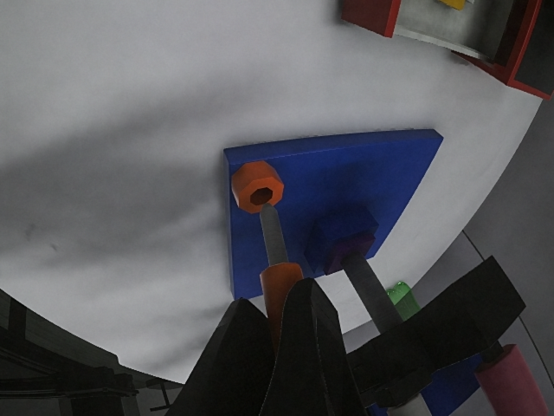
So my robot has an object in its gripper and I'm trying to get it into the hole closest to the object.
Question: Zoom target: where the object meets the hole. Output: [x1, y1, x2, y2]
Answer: [220, 180, 340, 300]
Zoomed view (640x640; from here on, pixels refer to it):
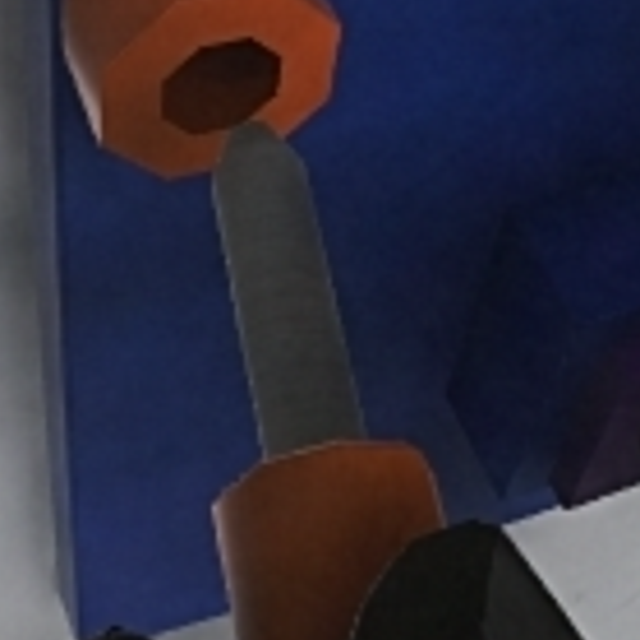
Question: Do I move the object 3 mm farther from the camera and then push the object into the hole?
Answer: Not yet. Tilt the object's back end 12° right and 5° closer to the camera, pivoting on its leading end. Then make that move, and guide it straight in.
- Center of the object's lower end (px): (249, 130)
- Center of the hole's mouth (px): (221, 87)
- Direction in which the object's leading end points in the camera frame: [-0.19, -0.83, 0.52]
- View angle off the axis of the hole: 49°
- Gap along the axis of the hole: 7 mm
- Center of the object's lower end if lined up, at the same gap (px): (253, 154)
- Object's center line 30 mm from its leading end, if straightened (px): (411, 465)
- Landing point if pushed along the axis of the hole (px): (216, 63)
